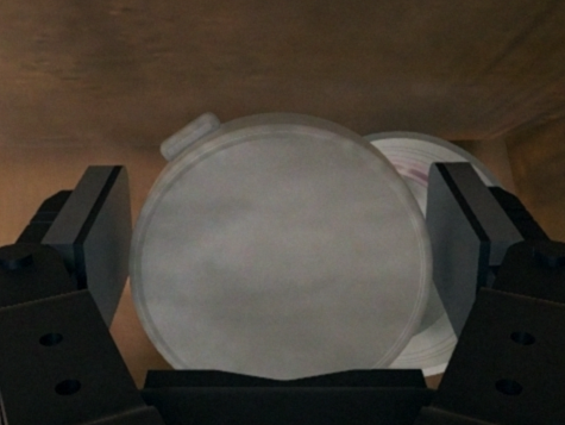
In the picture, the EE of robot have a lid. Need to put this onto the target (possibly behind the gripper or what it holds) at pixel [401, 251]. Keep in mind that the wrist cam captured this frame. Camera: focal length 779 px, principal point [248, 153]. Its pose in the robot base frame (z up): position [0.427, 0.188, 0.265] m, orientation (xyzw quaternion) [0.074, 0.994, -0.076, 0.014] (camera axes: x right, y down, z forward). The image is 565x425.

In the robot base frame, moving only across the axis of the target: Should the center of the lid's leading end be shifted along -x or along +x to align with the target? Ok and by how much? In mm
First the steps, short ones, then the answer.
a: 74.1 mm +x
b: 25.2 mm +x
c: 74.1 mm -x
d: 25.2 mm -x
Move right ≈ 25.4 mm, along [-0.99, 0.14, 0.00]
Move down in the image ≈ -0.2 mm, along [0.14, 0.99, 0.00]
x: 25.4 × -0.99 + -0.2 × 0.14 = -25.2 mm
=> d
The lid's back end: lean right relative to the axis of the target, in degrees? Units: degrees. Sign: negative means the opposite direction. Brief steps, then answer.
Leading end at [278, 251]
10 mm back along its center line: [280, 271]
If it were straight, that would be at [278, 249]
The difference has a component of 1.2 px right
At about 5.6 px/mm, that's 1.2 / 5.6 = 0.2 mm
Its back end leans asin(0.2 / 10) = 1° that way, so its leading end points left
=> 1
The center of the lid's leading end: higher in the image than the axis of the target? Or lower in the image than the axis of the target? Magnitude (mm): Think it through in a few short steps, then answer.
Leading end at [278, 251], target at [401, 251]
Gap along the axis ≈ 14.2 mm
Pushed straight on, it lands at [279, 253]
Its miss has a component of 1.1 px down in the image
Scale that way ≈ 4.83 px/mm
Offset = 1.1 / 4.83 = 0.2 mm
=> 0.2 mm lower
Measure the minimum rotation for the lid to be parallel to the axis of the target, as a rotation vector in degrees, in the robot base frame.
[22, -2, 0]
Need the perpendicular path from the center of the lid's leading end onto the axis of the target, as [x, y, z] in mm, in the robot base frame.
[-25.2, 3.4, 0.0]
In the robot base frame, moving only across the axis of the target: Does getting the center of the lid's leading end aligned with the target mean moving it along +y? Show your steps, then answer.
Move right ≈ 25.4 mm, along [-0.99, 0.14, 0.00]
Move down in the image ≈ -0.2 mm, along [0.14, 0.99, 0.00]
y: 25.4 × 0.14 + -0.2 × 0.99 = 3.4 mm
=> yes
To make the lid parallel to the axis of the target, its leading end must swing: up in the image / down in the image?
down
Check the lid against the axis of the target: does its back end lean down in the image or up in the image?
down
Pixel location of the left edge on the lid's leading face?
[137, 252]
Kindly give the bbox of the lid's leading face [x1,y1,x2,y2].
[137, 111, 421, 379]
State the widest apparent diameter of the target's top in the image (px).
252
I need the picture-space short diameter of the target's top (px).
242
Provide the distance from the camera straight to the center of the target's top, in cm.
16.6 cm
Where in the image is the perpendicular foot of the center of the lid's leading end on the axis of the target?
[412, 250]
